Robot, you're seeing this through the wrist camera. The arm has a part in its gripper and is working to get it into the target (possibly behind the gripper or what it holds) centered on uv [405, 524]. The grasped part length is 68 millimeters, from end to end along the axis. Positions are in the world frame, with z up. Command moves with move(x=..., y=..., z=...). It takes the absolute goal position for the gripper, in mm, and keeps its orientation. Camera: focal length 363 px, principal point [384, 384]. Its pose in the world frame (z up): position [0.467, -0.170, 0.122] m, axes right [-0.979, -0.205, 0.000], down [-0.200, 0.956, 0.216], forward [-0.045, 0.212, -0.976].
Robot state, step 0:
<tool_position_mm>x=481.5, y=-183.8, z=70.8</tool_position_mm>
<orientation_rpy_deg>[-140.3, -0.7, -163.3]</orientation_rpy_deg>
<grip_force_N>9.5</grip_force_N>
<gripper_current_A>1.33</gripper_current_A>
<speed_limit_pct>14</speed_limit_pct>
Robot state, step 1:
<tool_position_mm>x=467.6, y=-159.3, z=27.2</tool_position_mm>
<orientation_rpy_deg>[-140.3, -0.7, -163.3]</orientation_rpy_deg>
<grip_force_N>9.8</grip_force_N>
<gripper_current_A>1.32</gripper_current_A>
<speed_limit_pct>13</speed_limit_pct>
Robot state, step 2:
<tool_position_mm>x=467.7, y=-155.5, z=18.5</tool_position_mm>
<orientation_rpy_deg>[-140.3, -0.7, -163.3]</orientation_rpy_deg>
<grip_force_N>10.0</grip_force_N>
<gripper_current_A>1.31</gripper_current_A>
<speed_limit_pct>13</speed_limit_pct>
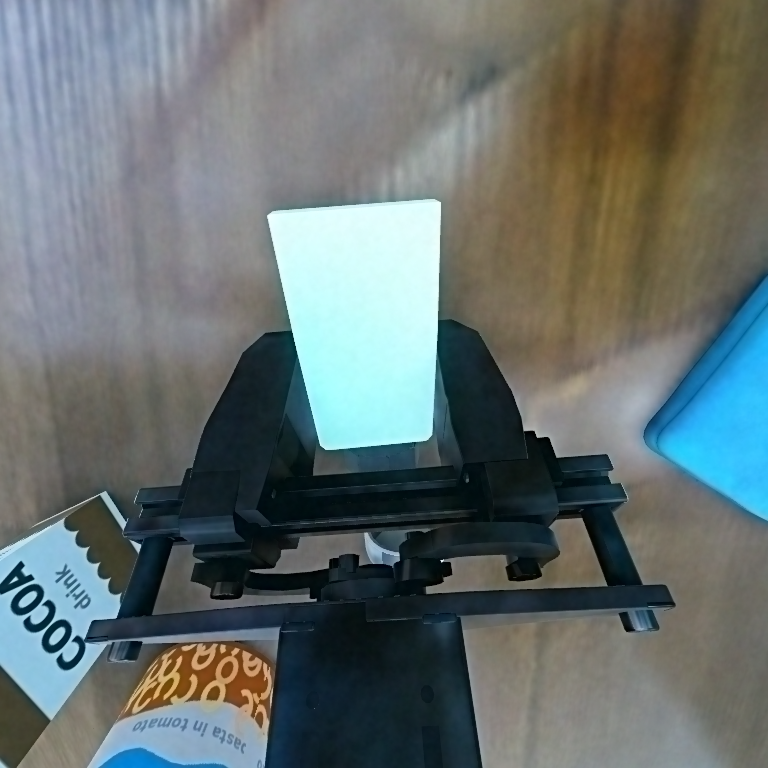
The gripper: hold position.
move(x=467.7, y=-155.5, z=18.5)
